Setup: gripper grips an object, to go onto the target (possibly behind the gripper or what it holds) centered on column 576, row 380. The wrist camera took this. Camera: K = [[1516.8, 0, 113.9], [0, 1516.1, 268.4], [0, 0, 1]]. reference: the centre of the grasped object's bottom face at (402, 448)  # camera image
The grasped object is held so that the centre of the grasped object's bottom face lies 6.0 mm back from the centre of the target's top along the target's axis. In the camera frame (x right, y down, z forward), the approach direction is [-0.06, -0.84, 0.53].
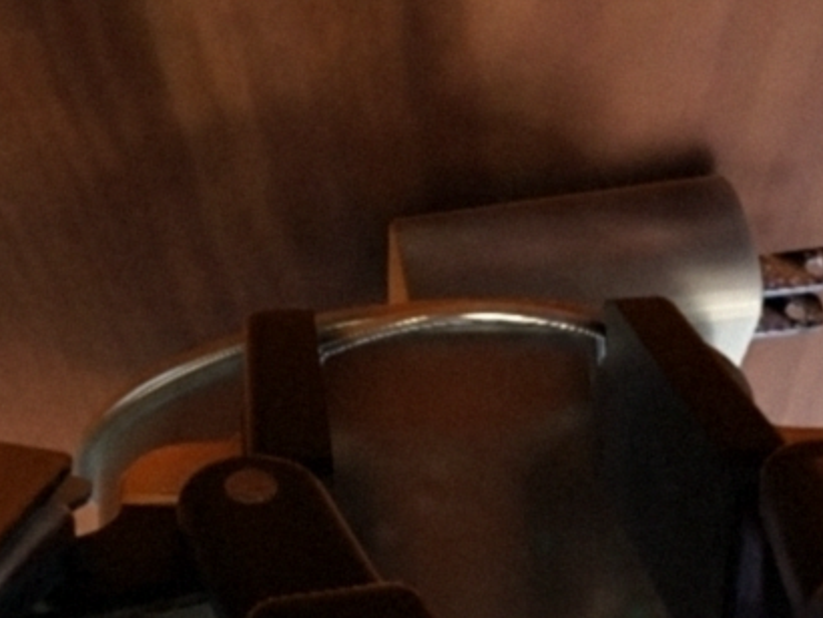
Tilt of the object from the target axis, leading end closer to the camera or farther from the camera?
closer
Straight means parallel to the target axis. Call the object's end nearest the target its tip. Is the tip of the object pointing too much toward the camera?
Yes
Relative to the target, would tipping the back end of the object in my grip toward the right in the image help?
Yes
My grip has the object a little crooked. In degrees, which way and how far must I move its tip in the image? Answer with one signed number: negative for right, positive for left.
4°
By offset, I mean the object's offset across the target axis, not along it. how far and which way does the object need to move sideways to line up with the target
26.2 mm right
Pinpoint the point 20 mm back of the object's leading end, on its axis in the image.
(418, 582)
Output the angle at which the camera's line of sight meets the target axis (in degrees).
65°
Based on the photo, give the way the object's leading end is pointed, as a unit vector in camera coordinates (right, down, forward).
[-0.02, -0.88, 0.48]
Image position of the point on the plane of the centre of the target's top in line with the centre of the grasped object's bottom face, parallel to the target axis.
(396, 412)
